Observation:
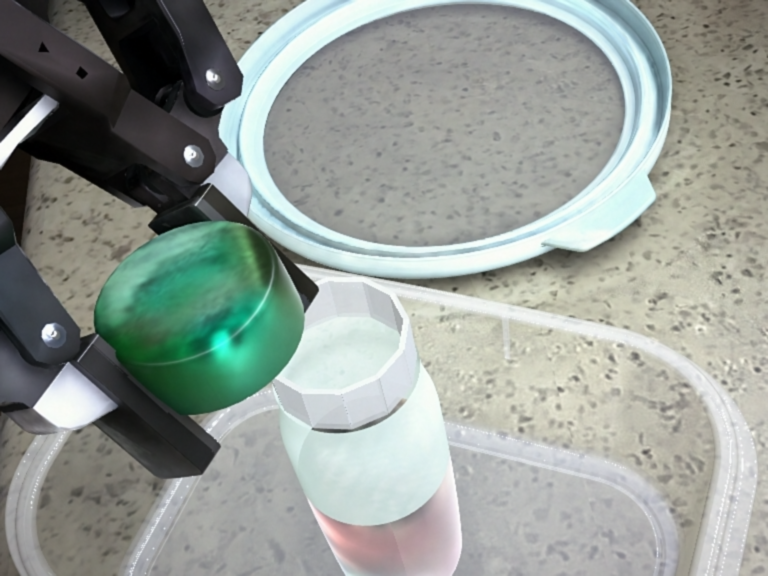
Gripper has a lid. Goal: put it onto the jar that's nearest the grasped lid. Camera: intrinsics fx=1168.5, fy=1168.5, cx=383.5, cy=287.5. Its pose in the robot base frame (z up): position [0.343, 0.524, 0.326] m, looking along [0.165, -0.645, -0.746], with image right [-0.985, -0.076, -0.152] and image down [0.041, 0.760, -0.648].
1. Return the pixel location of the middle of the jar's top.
[334, 333]

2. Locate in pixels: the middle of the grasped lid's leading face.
[214, 339]

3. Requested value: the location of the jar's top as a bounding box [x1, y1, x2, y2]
[260, 276, 408, 394]

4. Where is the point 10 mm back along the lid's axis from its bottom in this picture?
[197, 310]

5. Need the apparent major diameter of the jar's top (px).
151

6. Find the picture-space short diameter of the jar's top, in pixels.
115

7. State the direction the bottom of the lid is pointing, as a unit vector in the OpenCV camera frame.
[0.27, 0.66, 0.70]

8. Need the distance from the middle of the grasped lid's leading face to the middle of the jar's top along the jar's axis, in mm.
19.0

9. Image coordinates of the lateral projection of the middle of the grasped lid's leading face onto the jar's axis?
[318, 281]

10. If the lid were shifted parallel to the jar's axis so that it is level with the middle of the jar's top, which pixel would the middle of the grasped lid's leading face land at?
[236, 390]

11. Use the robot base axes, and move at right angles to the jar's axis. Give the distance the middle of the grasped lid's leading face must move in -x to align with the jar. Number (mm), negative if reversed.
21.5

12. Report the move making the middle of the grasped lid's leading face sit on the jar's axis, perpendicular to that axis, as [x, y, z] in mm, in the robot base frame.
[-21.5, -15.8, 0.0]

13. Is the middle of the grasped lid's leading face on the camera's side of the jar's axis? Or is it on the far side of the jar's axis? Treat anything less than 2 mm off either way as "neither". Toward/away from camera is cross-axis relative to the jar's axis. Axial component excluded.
Camera's side

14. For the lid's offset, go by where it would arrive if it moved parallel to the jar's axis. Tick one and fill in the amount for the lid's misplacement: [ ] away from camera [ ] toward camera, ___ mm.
Toward camera, 6.2 mm

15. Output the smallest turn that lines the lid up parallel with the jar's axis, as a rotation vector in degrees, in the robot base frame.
[-2, -7, 0]

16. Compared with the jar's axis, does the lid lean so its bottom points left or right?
Right

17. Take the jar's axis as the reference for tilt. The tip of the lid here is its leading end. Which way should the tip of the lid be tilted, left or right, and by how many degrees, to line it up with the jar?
Left, 6.0 degrees

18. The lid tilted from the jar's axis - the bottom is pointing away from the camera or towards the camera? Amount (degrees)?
4.6° towards

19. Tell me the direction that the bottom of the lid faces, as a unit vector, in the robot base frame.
[-0.13, 0.03, -0.99]
